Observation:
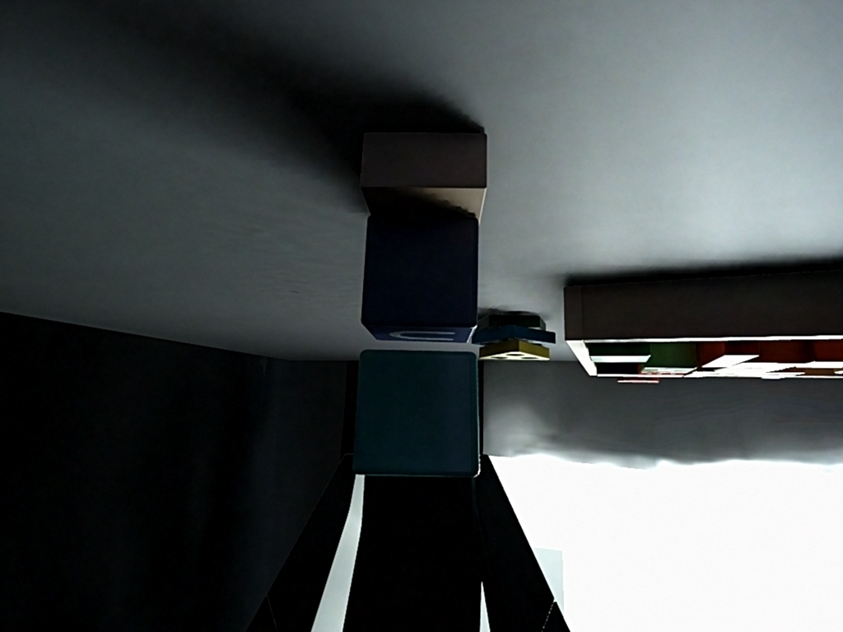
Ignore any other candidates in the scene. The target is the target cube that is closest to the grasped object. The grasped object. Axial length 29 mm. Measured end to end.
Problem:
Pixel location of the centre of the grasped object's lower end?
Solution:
[418, 362]

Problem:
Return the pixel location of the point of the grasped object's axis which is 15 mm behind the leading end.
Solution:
[417, 417]

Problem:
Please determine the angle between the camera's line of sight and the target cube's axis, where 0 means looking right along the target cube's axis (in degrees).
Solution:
81

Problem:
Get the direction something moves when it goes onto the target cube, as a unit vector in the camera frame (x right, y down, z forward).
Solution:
[0.04, -0.98, 0.19]

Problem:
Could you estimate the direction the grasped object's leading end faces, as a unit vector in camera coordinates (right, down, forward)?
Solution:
[0.02, -0.95, 0.32]

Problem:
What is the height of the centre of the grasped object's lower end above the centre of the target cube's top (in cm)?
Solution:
0.75

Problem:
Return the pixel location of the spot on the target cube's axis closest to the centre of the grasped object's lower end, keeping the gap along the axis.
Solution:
[419, 362]

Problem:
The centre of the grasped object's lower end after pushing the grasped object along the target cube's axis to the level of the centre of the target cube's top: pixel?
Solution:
[419, 335]

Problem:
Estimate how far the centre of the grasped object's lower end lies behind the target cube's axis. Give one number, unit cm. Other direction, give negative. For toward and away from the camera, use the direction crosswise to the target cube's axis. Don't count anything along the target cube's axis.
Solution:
0.04

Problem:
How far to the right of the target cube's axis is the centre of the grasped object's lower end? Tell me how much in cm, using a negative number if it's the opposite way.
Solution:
-0.04

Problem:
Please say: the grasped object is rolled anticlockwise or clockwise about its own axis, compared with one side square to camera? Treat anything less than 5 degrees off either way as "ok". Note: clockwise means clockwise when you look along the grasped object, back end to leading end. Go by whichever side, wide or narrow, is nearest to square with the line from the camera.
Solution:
ok

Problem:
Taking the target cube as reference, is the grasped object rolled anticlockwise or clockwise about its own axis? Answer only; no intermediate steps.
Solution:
clockwise

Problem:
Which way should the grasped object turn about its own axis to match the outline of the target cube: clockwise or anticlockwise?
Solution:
anticlockwise

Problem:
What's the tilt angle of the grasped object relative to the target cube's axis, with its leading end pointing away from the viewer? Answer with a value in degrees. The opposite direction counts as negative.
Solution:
8

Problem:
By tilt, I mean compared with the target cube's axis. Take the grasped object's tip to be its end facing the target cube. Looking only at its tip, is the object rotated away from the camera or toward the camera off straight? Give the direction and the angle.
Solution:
Away from the camera, 8°

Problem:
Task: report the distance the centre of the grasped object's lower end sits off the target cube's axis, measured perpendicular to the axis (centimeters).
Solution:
0.06
